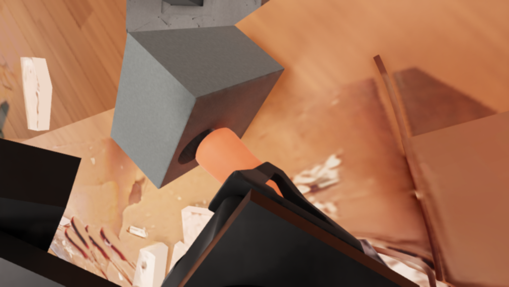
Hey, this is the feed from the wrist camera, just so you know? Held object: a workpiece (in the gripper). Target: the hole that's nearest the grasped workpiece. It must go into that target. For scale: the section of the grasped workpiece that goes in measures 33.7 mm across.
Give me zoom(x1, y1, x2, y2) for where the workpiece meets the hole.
zoom(140, 80, 260, 200)
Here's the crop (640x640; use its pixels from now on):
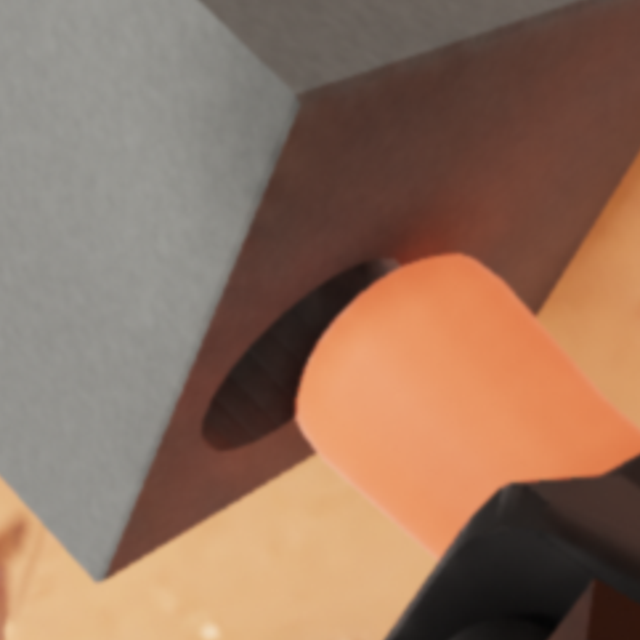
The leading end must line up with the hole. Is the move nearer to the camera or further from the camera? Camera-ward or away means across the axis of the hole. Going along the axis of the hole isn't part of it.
nearer
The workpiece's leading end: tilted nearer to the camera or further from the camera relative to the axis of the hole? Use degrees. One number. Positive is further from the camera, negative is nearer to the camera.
+9
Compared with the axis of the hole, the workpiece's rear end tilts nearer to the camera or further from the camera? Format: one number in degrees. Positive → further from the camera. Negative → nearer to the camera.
-9
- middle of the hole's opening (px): [306, 356]
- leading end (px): [383, 339]
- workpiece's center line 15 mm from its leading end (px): [455, 410]
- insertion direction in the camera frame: [-0.71, -0.68, 0.19]
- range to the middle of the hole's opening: 20.0 cm
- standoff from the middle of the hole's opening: 4 mm
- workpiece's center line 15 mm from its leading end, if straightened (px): [458, 414]
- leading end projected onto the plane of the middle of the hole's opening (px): [363, 319]
